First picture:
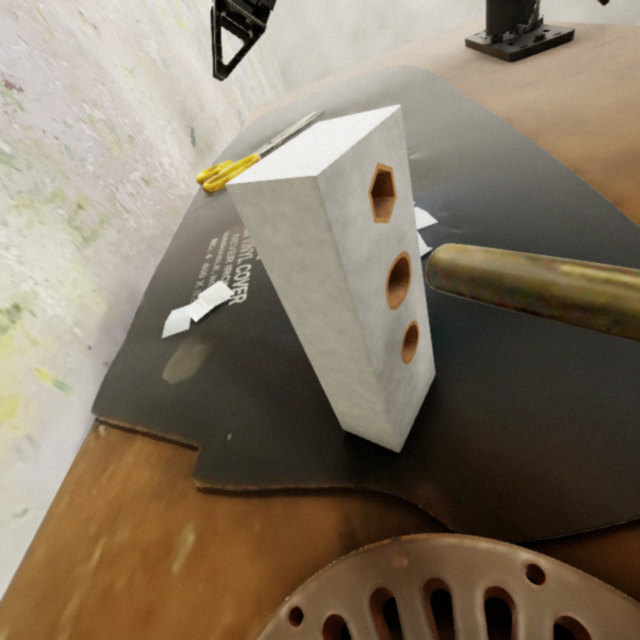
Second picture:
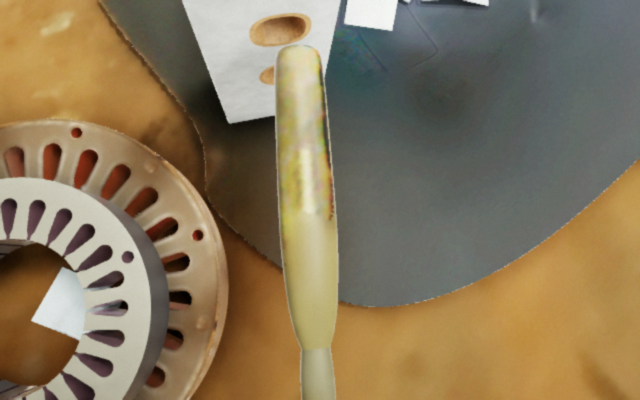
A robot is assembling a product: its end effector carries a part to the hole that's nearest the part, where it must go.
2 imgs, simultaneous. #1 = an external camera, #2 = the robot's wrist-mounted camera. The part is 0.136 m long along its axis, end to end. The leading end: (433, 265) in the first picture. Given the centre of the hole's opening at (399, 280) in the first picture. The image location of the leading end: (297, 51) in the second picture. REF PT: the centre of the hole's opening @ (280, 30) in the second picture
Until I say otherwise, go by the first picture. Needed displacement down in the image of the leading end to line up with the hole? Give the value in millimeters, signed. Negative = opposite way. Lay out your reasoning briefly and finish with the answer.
Leading end at (433, 265), hole at (399, 280)
Gap along the axis ≈ 8.9 mm
Pushed straight in, it lands at (400, 262)
Its miss has a component of 18.3 px up in the image
Scale that way ≈ 3.68 px/mm
Offset = 18.3 / 3.68 = 5.0 mm
Answer: 5.0

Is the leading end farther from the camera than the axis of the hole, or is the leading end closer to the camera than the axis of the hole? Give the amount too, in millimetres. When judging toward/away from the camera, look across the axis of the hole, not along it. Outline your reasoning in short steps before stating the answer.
The first picture: leading end at (433, 265), hole at (399, 280)
The second picture: leading end at (297, 51), hole at (280, 30)
Let g be the gap along the axis, d the offset away from the first picture's camera, and s the offset downward in the first picture
s ≈ -5.0 mm
In the first picture it looks 7.8 mm out along the axis: 0.92 g + 0.39 d + 0.01 s = 7.8
In the second picture it looks 3.0 mm across the axis (right is positive): 0.71 d - 0.71 s = 3.0
Solving: g = 8.9 mm, d = -0.8 mm
Answer: 0.8 mm closer

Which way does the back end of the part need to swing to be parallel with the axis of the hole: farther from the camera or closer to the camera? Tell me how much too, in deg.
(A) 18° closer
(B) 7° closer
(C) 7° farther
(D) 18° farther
C

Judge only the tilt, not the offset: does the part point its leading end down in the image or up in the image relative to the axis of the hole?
up
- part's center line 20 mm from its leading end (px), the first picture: (517, 281)
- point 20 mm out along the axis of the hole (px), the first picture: (476, 289)
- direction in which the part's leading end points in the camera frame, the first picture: [-0.71, -0.29, 0.64]
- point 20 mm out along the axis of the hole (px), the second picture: (296, 100)
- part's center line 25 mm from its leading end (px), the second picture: (303, 146)
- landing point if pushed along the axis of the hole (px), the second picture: (290, 19)
